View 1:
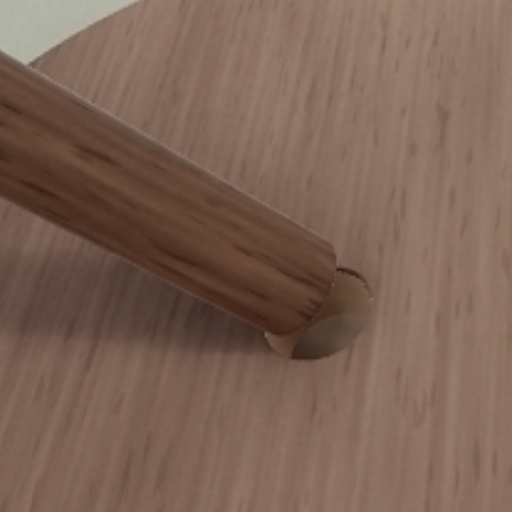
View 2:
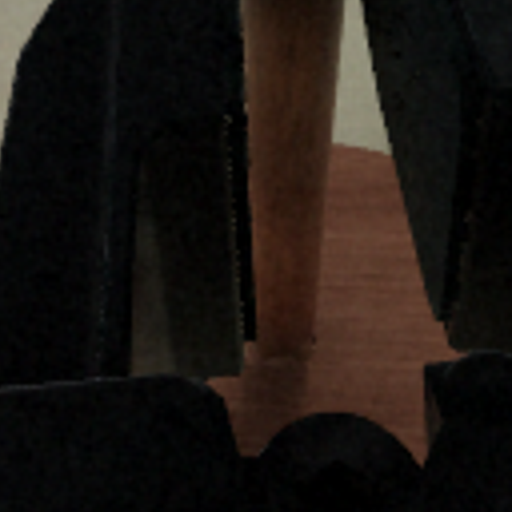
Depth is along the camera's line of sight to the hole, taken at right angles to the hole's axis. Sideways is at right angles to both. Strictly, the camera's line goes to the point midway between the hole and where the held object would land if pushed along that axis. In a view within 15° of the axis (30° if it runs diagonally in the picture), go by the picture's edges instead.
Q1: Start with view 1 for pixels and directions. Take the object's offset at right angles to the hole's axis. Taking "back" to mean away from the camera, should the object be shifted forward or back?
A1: back
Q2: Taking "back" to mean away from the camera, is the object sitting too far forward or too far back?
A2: too far forward
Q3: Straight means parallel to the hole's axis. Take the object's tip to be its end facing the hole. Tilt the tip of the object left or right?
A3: Left
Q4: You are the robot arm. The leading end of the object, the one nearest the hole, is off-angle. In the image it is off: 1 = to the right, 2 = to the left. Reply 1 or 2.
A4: 1
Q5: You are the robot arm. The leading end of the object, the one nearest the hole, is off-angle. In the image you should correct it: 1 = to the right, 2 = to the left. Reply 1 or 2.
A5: 2
